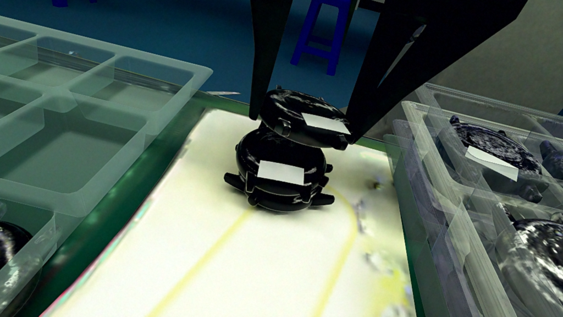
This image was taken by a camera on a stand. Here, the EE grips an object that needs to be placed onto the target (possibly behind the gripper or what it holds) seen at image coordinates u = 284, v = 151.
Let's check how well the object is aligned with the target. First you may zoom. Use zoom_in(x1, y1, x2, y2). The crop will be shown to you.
zoom_in(180, 70, 350, 240)
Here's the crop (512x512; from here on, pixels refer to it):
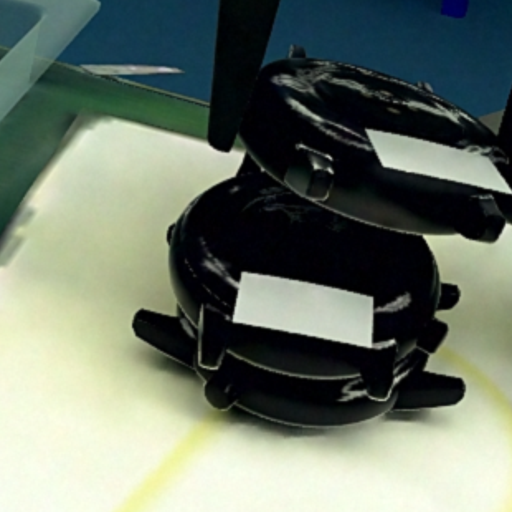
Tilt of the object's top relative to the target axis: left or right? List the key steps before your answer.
Leading end at (364, 170)
10 mm back along its center line: (385, 113)
If it were straight, that would be at (379, 116)
The difference has a component of 5.4 px right
At about 6.44 px/mm, that's 5.4 / 6.44 = 0.8 mm
Its top leans asin(0.8 / 10) = 5° that way, so its leading end points left
Final answer: right
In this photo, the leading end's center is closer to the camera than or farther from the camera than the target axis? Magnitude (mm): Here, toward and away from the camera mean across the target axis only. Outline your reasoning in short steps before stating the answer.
Leading end at (364, 170), target at (313, 246)
Gap along the axis ≈ 8.9 mm
Pushed straight on, it lands at (351, 214)
Its miss has a component of 41.0 px farther from the camera
Scale that way ≈ 3.56 px/mm
Offset = 41.0 / 3.56 = 11.5 mm
Final answer: 11.5 mm farther
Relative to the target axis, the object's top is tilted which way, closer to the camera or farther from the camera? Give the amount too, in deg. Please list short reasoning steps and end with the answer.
Leading end at (364, 170)
10 mm back along its center line: (385, 113)
If it were straight, that would be at (379, 116)
The difference has a component of 5.2 px farther from the camera
At about 3.02 px/mm, that's 5.2 / 3.02 = 1.7 mm
Its top leans asin(1.7 / 10) = 10° that way, so its leading end points closer to the camera
Final answer: 10° farther
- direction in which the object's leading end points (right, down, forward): [-0.30, 0.83, 0.47]
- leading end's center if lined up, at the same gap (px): (325, 200)
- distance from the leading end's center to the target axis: 12.4 mm
